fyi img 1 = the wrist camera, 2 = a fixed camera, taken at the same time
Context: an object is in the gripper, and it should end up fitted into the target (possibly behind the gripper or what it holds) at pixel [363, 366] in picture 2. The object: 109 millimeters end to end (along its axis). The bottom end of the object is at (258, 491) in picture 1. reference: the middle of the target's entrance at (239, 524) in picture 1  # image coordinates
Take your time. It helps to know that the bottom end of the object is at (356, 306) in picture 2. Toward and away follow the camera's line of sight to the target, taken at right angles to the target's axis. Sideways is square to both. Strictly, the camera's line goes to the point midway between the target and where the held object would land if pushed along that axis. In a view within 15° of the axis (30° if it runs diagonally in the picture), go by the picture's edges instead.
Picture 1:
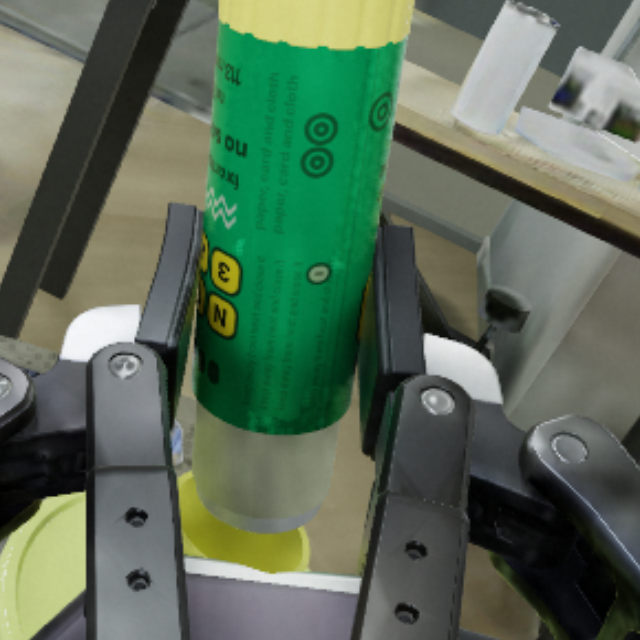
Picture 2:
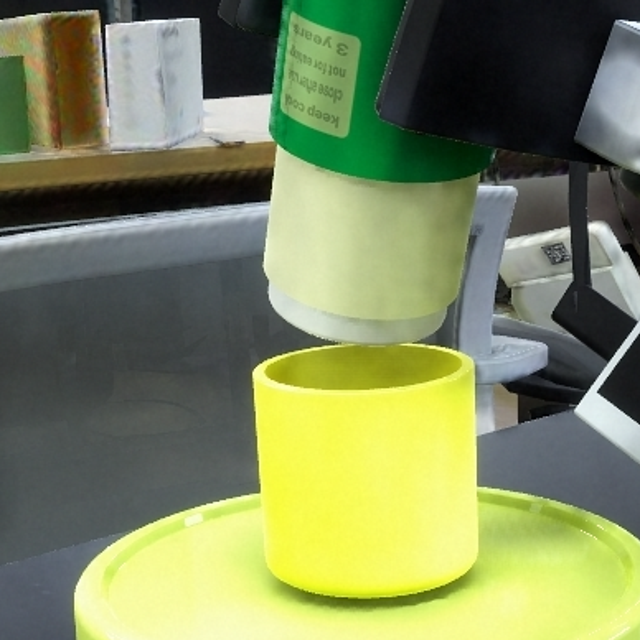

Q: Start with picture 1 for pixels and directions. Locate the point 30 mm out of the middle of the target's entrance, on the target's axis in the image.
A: (303, 411)
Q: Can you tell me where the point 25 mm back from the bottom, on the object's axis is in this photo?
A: (271, 385)
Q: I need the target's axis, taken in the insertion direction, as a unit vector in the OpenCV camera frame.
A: [-0.37, 0.82, 0.43]
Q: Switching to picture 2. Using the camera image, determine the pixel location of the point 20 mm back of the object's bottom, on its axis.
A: (376, 172)
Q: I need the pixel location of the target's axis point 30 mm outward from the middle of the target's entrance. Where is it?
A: (354, 151)
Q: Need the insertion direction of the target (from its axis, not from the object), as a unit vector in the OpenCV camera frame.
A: [0.06, 0.97, 0.24]
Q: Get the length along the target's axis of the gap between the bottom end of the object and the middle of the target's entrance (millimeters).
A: 8.7
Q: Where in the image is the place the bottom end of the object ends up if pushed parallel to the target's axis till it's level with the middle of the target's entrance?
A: (358, 366)
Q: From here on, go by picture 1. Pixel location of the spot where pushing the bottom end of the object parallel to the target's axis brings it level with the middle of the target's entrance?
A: (241, 523)
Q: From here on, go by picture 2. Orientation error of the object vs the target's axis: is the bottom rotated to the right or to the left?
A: left
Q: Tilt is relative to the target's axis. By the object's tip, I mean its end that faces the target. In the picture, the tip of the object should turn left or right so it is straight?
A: right
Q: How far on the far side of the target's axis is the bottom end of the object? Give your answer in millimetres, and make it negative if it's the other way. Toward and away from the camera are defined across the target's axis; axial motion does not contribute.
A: 0.0
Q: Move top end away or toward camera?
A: away
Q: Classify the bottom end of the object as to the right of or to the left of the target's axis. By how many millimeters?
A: 0.6 mm left
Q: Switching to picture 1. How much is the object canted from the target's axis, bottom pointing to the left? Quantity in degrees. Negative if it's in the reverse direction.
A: -18
